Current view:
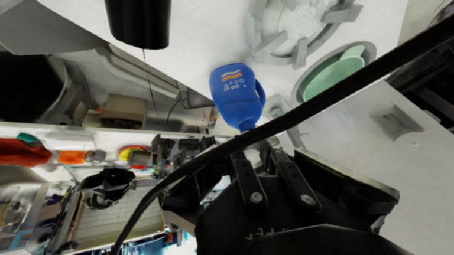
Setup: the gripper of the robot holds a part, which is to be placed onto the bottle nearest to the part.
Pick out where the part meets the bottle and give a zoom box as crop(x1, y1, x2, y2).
crop(190, 90, 290, 190)
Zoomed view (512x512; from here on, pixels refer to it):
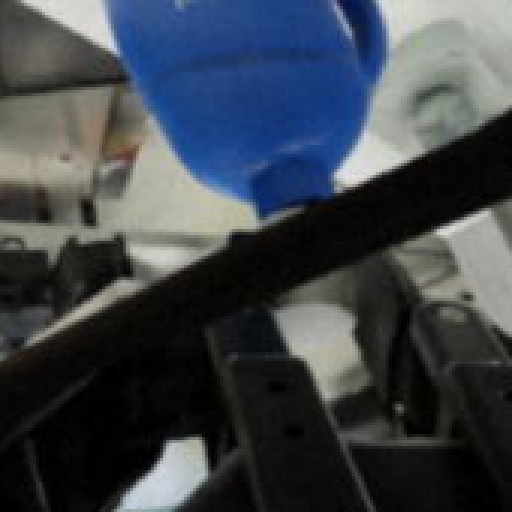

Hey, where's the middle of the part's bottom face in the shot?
(304, 239)

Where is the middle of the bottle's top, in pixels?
(301, 219)

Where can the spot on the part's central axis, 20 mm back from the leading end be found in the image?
(311, 313)

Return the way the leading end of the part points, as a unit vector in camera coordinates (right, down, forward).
[0.03, -0.75, 0.66]

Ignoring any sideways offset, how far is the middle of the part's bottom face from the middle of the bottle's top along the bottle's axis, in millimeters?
4.3 mm

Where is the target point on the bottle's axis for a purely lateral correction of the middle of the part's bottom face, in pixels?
(306, 234)

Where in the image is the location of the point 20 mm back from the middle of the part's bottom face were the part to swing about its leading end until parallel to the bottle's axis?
(332, 317)

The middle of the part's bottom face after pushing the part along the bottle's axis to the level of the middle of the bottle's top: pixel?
(298, 224)

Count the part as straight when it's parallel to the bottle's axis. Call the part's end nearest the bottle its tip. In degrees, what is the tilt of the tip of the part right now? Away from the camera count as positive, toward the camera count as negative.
+11°

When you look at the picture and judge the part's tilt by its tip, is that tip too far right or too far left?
The tip is too far right.

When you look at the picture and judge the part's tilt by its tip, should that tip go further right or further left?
The tip should go further left.

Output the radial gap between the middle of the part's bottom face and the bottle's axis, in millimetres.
2.3 mm
